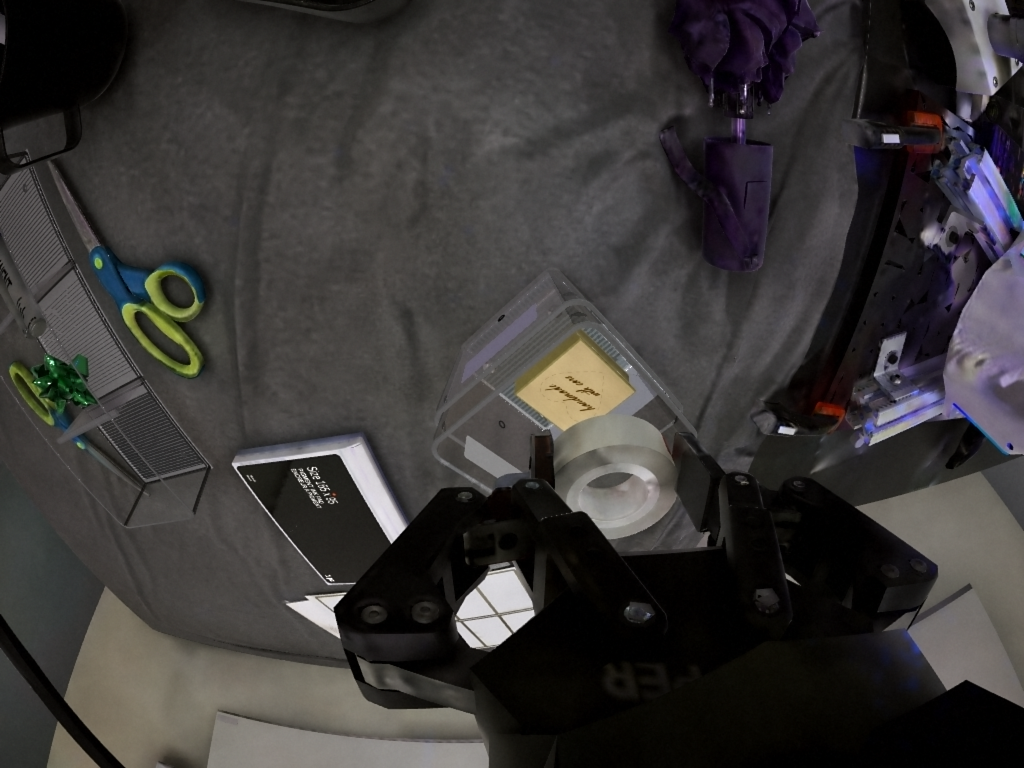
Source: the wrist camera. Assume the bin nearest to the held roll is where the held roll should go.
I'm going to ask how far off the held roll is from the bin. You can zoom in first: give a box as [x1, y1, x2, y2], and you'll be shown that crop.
[330, 110, 840, 620]
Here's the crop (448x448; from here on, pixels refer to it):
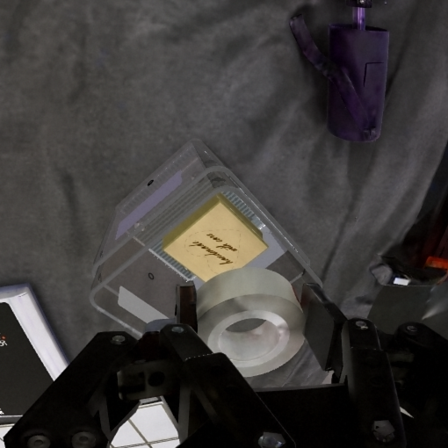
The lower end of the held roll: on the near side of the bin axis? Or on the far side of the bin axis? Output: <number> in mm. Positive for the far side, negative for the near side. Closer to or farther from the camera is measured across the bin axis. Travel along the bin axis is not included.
-10
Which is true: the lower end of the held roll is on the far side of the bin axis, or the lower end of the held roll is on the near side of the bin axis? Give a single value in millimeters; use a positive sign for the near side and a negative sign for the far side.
10
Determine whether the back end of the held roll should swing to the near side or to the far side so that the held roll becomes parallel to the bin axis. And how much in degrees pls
5° to the far side
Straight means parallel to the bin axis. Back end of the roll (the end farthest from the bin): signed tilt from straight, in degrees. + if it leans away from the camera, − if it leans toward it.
-5°
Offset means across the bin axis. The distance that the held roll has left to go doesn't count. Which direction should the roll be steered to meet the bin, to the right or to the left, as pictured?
It should be steered to the left.
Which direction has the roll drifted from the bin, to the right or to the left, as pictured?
It has drifted to the right.
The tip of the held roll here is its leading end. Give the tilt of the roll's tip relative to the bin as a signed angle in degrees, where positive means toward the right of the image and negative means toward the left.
+4°
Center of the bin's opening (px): (212, 295)
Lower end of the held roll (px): (243, 311)
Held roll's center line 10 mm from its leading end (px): (246, 326)
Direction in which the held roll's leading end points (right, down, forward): [0.02, -0.53, 0.85]
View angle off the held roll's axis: 44°
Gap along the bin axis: 26 mm
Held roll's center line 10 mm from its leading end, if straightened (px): (247, 327)
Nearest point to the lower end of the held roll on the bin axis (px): (220, 331)
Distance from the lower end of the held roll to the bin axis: 16 mm
